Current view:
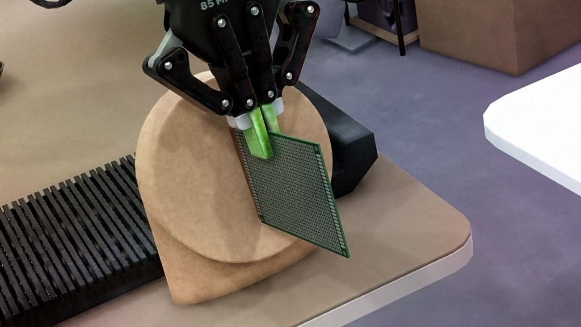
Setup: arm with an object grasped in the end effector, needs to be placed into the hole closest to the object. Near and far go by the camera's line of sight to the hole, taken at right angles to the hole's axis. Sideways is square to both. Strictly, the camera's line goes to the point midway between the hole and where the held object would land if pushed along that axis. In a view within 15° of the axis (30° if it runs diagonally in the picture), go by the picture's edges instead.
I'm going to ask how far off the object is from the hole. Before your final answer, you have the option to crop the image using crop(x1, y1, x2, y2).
crop(180, 110, 360, 290)
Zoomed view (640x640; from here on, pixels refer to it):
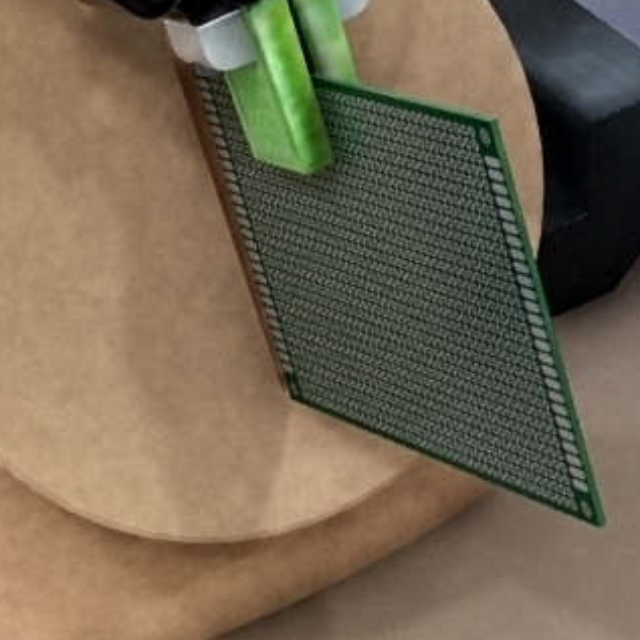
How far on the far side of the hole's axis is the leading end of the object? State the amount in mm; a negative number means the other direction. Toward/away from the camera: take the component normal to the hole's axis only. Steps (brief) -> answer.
Leading end at (242, 223), hole at (232, 207)
Gap along the axis ≈ 5.3 mm
Pushed straight in, it lands at (234, 220)
Its miss has a component of 6.2 px further from the camera
Scale that way ≈ 4.5 px/mm
Offset = 6.2 / 4.5 = 1.4 mm
So: 1.4
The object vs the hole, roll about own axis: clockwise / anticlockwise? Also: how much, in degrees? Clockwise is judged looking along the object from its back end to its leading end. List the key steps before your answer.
Across its leading end, its midline runs from (189, 44) to (294, 397)
Matched to the hole, that would run from (187, 45) to (295, 396)
So it's rolled about 1° clockwise
So: 1 degree clockwise
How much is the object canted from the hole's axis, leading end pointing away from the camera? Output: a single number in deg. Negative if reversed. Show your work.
Leading end at (242, 223)
50 mm back along its center line: (359, 263)
If it were straight, that would be at (329, 258)
The difference has a component of 30.6 px further from the camera
At about 4.74 px/mm, that's 30.6 / 4.74 = 6.5 mm
Its back end leans asin(6.5 / 50) = 7° that way, so its leading end points nearer to the camera
So: -7
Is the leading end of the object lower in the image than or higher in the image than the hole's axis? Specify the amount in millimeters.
2.4 mm lower
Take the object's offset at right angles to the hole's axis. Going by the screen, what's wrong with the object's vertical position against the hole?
It's low
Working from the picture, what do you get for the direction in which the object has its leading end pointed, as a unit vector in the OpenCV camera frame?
[-0.49, -0.15, 0.86]
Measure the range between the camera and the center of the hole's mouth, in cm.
76.2 cm
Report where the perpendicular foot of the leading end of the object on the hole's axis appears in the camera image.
(241, 210)
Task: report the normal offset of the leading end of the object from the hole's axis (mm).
2.8
